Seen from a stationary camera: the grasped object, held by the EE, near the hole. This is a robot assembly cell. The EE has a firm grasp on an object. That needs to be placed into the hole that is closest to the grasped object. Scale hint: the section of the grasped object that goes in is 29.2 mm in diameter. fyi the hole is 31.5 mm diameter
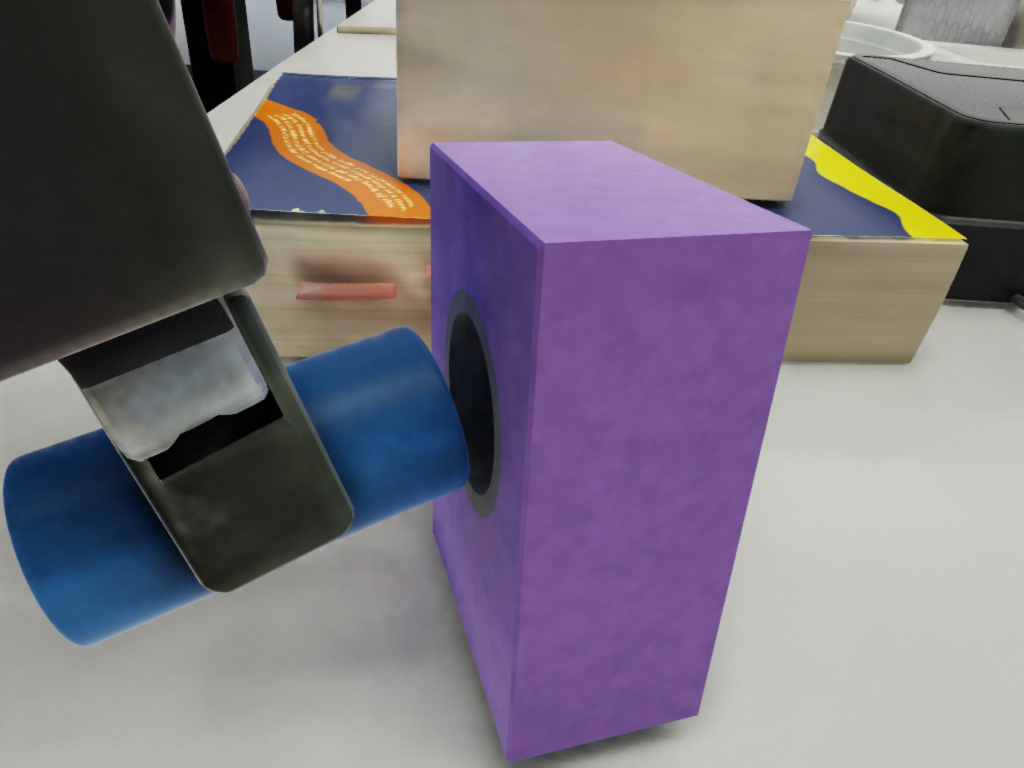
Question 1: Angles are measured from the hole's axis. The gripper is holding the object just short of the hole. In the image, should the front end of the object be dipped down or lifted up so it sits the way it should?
down
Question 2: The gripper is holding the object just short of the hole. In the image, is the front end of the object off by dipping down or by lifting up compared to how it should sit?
up
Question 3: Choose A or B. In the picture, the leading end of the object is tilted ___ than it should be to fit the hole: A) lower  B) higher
B
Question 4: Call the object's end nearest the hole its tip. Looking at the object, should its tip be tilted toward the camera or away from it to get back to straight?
toward
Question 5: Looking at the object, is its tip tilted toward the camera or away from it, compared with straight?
away
